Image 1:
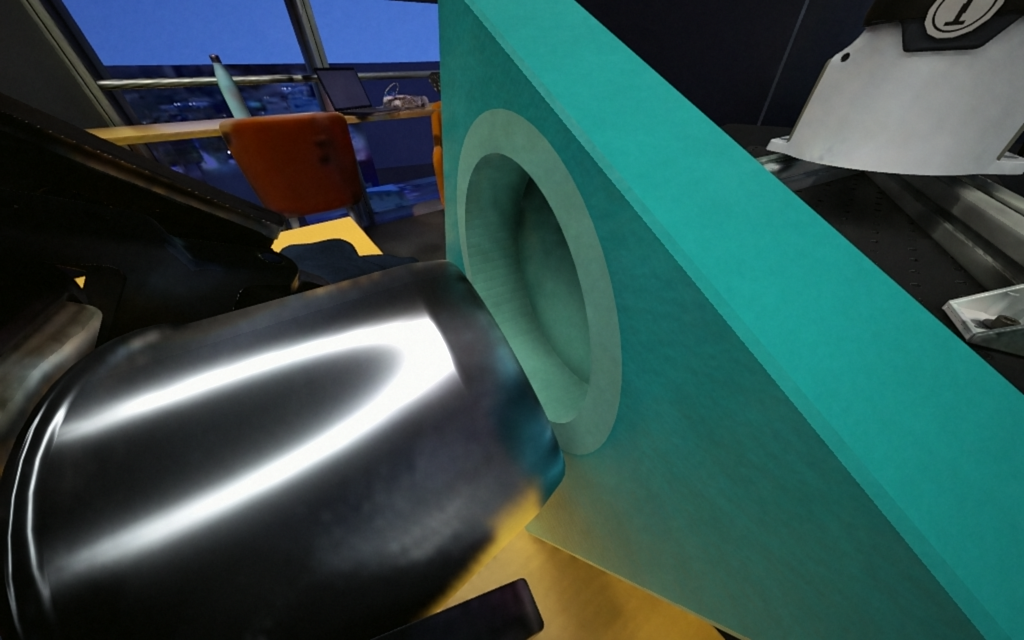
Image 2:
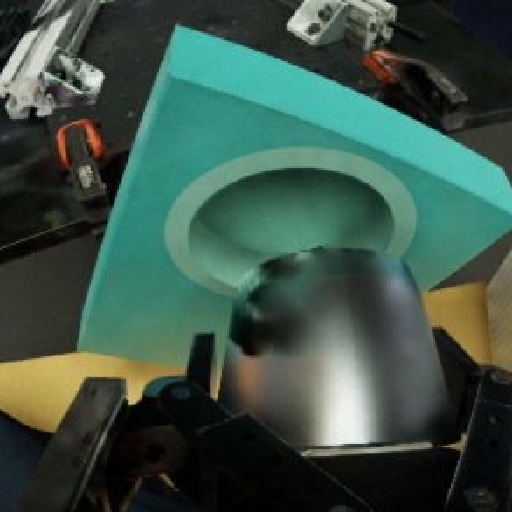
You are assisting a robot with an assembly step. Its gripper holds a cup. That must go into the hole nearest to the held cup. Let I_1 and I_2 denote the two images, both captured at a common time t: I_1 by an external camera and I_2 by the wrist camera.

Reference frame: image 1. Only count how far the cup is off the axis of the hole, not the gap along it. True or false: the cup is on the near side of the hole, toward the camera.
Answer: True

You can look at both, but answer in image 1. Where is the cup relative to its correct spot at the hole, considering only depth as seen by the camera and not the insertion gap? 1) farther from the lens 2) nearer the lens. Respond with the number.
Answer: 2

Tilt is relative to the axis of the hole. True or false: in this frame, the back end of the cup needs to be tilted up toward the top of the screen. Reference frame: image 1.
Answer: True

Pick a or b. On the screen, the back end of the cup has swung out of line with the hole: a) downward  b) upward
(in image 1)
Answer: a

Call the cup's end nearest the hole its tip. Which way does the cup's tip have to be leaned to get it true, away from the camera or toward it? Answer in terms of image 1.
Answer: Away

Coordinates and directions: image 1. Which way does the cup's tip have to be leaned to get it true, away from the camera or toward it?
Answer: Away

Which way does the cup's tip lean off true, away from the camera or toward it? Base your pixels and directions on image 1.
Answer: Toward

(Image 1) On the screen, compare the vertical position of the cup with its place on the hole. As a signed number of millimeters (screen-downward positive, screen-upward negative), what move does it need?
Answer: -15.2 mm

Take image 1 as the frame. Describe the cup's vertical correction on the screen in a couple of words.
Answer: Move it up
